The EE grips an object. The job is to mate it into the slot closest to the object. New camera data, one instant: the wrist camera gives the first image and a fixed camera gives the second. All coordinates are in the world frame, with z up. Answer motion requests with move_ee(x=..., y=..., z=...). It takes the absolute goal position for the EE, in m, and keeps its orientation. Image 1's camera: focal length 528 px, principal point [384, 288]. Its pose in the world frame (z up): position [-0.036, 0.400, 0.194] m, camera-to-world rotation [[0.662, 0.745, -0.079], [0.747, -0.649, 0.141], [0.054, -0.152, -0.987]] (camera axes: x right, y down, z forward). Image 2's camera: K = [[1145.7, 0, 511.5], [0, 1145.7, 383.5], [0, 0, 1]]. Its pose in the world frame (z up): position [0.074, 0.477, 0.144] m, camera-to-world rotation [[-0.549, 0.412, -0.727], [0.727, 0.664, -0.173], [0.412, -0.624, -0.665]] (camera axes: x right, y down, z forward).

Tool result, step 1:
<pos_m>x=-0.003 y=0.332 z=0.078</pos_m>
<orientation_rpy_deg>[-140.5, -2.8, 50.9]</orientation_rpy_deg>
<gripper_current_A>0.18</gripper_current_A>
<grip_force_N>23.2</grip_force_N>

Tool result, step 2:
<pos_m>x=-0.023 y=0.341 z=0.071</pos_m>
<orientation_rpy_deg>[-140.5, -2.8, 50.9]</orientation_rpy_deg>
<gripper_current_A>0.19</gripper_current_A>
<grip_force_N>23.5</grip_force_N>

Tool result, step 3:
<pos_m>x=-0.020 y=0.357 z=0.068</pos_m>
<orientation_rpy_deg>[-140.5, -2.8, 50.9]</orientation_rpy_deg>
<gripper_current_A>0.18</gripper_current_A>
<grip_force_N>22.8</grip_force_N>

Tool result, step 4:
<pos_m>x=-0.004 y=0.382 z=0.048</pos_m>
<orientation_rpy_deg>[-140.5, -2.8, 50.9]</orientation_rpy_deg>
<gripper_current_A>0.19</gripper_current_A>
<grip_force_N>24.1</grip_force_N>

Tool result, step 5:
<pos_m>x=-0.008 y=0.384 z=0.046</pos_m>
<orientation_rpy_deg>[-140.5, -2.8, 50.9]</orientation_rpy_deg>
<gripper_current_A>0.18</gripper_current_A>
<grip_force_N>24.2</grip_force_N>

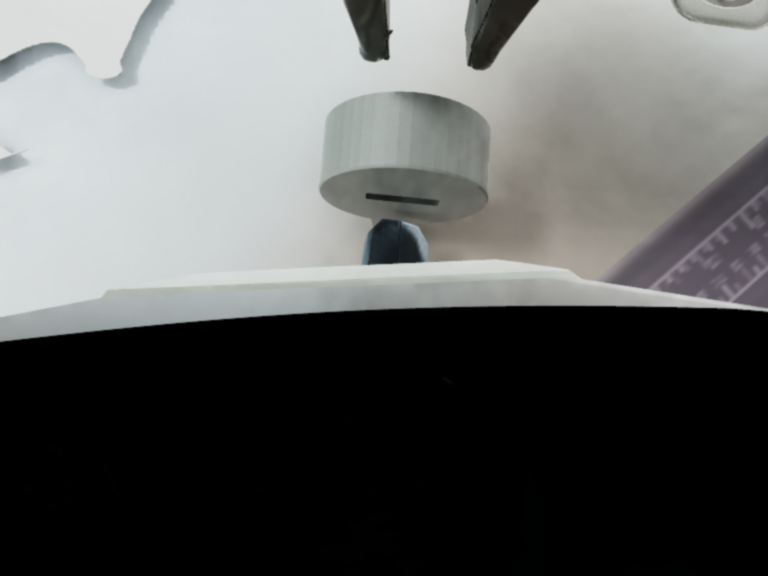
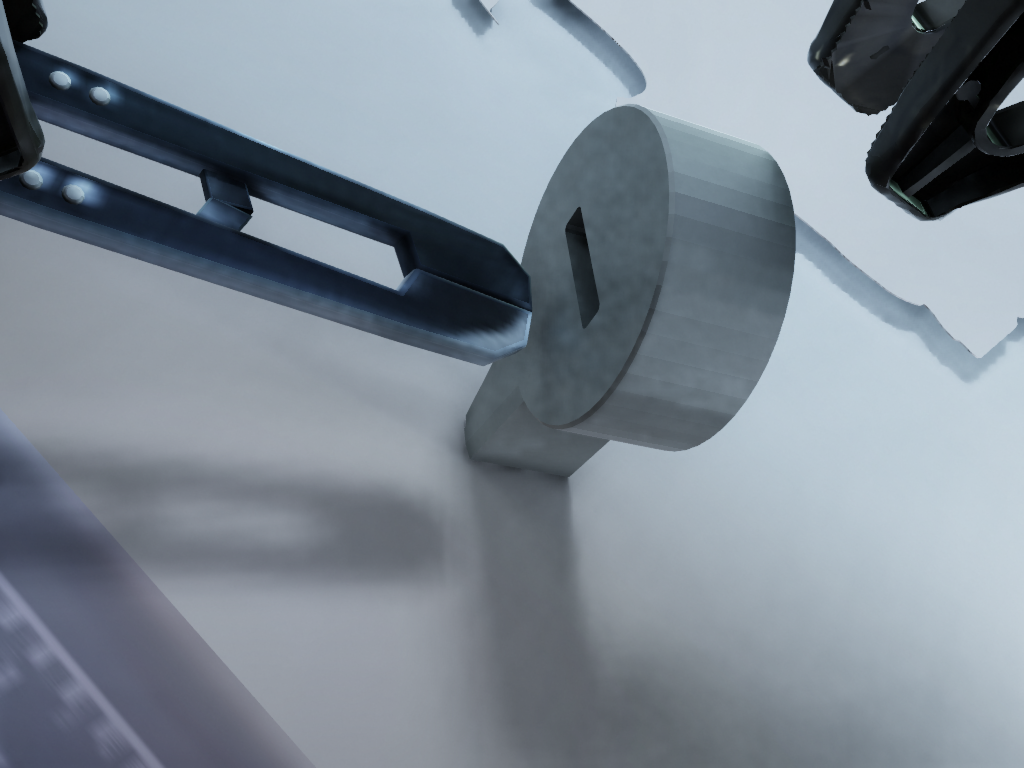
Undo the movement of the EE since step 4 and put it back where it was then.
move_ee(x=-0.004, y=0.382, z=0.048)
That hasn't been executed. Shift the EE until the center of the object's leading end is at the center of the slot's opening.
move_ee(x=-0.010, y=0.386, z=0.058)
